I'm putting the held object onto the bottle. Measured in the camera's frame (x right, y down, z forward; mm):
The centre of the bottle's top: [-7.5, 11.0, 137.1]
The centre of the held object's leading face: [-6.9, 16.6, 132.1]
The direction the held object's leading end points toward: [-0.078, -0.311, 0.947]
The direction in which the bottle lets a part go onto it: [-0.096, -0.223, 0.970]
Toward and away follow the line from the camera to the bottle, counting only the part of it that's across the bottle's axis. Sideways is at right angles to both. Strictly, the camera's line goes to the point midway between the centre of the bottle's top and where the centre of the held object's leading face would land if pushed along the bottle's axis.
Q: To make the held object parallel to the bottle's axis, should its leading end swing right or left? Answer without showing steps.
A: left
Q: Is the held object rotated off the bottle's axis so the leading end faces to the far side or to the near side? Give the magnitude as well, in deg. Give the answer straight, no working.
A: near side, 5 degrees
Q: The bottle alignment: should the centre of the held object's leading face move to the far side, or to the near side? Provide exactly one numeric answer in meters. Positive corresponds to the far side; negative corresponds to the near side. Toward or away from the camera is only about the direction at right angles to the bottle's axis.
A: -0.0043
